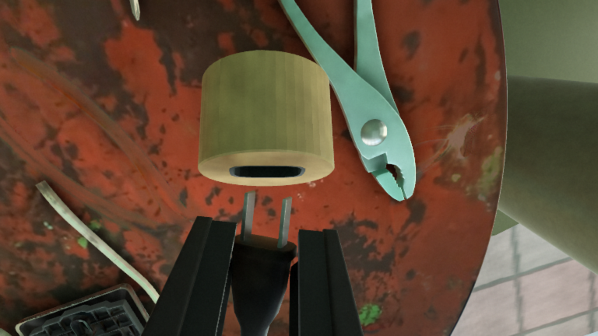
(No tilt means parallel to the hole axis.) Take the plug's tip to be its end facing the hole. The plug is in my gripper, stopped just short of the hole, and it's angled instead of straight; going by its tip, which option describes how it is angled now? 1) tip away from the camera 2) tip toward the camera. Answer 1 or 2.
2
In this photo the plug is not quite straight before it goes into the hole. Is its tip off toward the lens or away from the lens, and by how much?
Toward the lens, 20°
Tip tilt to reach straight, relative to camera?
20° away from the camera.
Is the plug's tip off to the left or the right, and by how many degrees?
The right, 6°
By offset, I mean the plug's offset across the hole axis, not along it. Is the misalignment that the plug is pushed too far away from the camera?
No
